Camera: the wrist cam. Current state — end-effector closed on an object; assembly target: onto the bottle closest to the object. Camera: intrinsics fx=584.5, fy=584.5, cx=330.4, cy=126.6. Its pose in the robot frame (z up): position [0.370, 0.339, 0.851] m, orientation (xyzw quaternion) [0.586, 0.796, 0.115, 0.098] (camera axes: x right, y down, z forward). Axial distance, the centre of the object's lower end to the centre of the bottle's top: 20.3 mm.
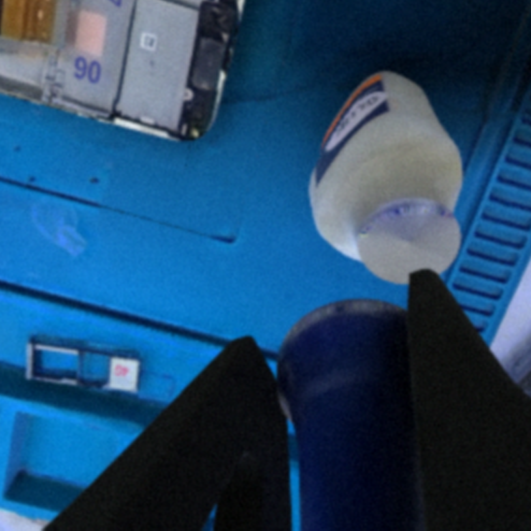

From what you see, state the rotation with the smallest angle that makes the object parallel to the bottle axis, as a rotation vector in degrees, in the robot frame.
[1, 0, 0]
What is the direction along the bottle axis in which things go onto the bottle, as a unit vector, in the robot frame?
[0.00, 0.00, -1.00]
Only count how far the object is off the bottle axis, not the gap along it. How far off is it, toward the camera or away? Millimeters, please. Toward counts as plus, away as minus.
-6.6 mm
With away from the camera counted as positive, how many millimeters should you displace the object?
-6.6 mm
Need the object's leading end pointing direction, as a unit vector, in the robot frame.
[0.01, -0.01, -1.00]
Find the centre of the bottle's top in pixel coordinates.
x=408, y=243
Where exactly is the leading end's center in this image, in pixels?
x=357, y=360
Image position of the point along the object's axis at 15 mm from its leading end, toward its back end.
x=361, y=445
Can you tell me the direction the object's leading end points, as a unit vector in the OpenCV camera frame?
[0.01, -0.29, 0.96]
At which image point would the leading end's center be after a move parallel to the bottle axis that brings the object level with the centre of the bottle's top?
x=354, y=282
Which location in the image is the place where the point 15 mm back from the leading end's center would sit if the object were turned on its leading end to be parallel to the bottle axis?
x=359, y=445
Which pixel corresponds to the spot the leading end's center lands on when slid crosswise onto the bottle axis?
x=424, y=314
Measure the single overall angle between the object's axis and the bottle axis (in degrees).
1
